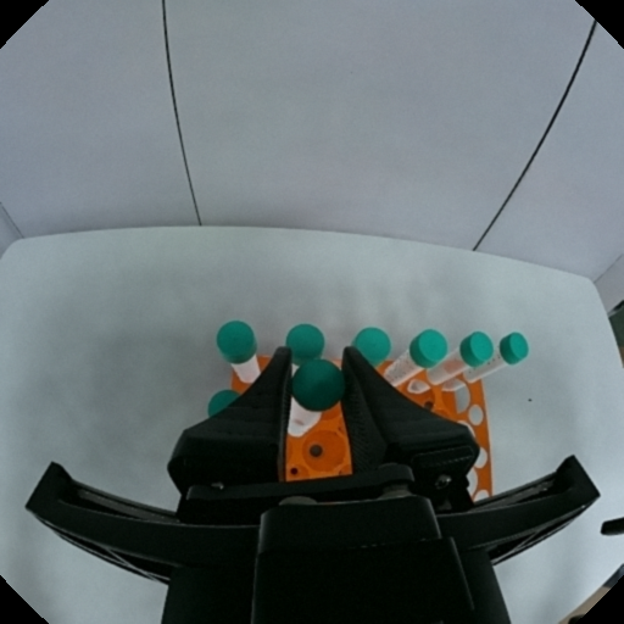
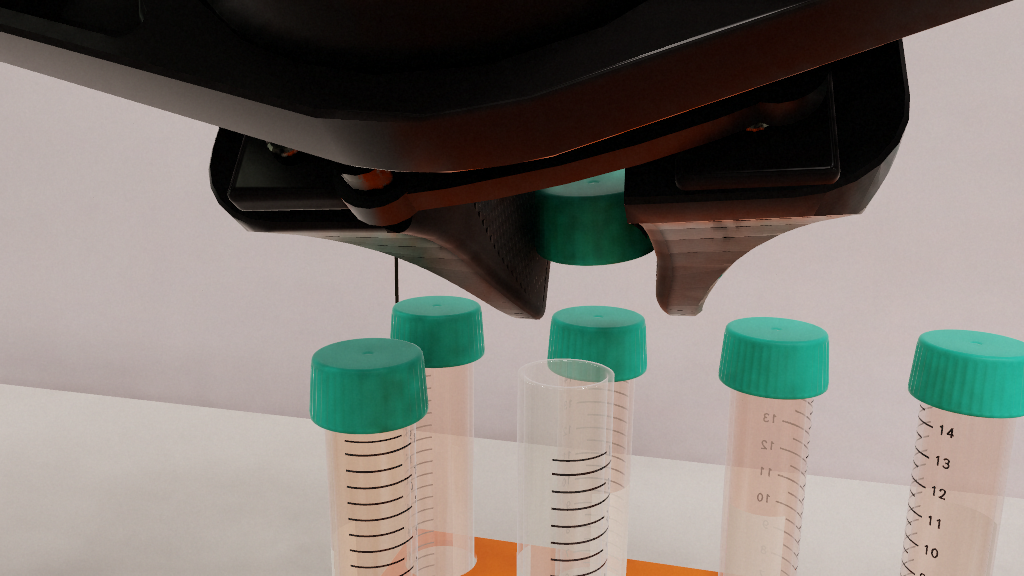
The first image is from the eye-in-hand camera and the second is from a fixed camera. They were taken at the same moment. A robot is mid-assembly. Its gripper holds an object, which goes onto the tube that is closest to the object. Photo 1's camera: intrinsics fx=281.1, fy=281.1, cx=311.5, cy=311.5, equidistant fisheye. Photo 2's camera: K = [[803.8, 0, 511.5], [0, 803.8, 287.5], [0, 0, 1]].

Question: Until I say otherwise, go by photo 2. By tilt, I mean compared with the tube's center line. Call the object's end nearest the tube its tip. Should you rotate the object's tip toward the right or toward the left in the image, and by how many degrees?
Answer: Toward the left, 5°

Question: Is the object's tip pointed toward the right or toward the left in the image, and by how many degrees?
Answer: Toward the right, 5°

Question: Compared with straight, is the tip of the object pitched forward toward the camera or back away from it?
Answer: The tip is pitched back away from the camera.

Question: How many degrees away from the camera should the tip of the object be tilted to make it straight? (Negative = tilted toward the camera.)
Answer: -9°

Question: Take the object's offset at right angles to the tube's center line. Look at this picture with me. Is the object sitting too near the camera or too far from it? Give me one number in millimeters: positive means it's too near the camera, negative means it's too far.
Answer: -6.4 mm

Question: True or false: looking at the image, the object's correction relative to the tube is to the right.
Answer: False

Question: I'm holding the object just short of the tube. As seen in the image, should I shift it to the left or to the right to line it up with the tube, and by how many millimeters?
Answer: To the left, 4.8 mm

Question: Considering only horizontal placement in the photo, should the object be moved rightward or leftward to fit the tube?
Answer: It should be moved leftward.
